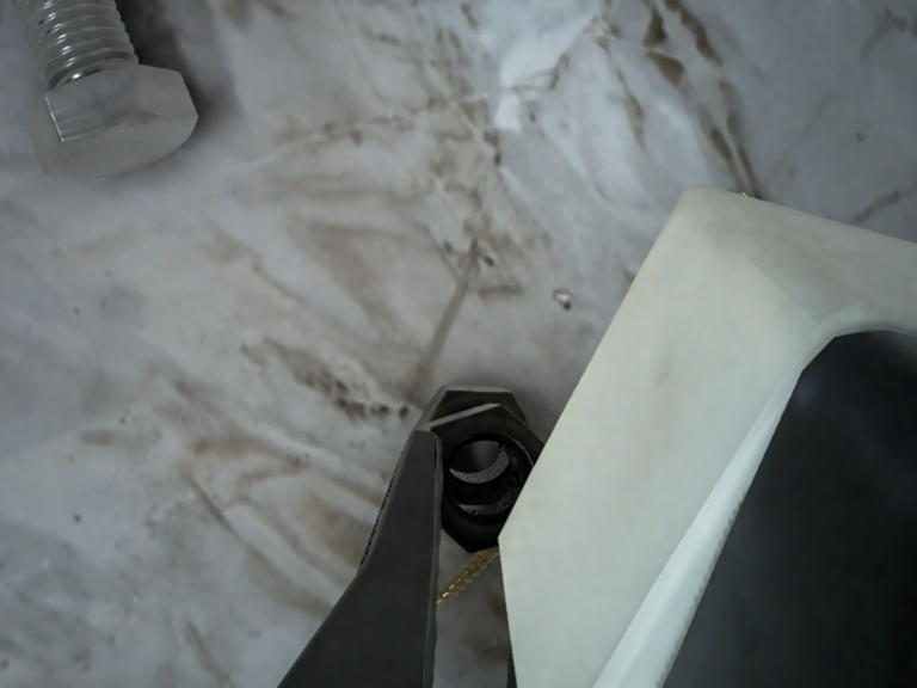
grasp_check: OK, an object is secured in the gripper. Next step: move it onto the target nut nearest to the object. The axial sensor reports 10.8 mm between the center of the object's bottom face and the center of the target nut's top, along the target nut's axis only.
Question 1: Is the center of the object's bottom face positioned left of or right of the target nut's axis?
Left
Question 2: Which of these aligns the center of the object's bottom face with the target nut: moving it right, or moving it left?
Right
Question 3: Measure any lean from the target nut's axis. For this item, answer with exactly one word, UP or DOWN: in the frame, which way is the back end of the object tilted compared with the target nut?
UP
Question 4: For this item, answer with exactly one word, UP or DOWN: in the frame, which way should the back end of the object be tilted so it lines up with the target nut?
DOWN
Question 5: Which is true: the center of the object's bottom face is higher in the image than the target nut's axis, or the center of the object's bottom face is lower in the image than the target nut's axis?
Lower
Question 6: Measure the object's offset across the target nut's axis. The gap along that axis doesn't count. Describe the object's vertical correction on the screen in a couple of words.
Move it up
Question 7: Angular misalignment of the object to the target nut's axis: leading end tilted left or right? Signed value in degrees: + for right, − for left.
-2
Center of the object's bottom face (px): [474, 472]
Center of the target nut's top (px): [477, 449]
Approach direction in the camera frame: [-0.13, -0.04, 0.99]
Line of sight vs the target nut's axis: 12°
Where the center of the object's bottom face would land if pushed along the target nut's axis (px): [466, 462]
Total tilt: 5°
